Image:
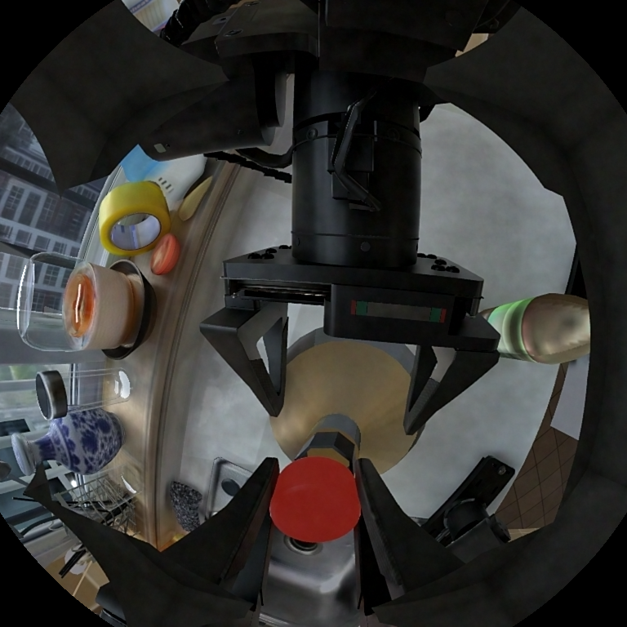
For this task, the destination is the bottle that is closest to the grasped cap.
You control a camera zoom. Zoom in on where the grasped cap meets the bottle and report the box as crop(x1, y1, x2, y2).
crop(250, 410, 400, 560)
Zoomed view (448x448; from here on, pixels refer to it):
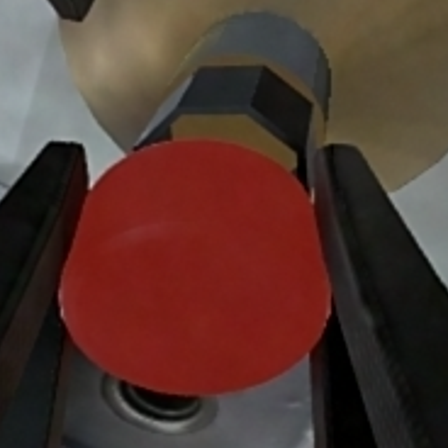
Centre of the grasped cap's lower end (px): (198, 226)
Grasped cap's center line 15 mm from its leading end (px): (195, 294)
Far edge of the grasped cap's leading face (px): (167, 302)
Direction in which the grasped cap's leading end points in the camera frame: [0.03, 0.03, 1.00]
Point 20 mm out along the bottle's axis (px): (190, 258)
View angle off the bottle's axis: 32 degrees
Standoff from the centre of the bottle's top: 5.9 mm
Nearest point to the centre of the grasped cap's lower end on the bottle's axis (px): (212, 202)
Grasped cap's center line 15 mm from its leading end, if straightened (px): (173, 288)
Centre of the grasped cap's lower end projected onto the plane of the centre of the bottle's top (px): (206, 205)

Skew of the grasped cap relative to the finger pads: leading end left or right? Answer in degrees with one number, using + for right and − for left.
0

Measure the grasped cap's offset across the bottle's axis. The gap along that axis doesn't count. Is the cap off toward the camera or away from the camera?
away from the camera

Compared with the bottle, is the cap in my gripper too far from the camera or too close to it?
It's too far from the camera.
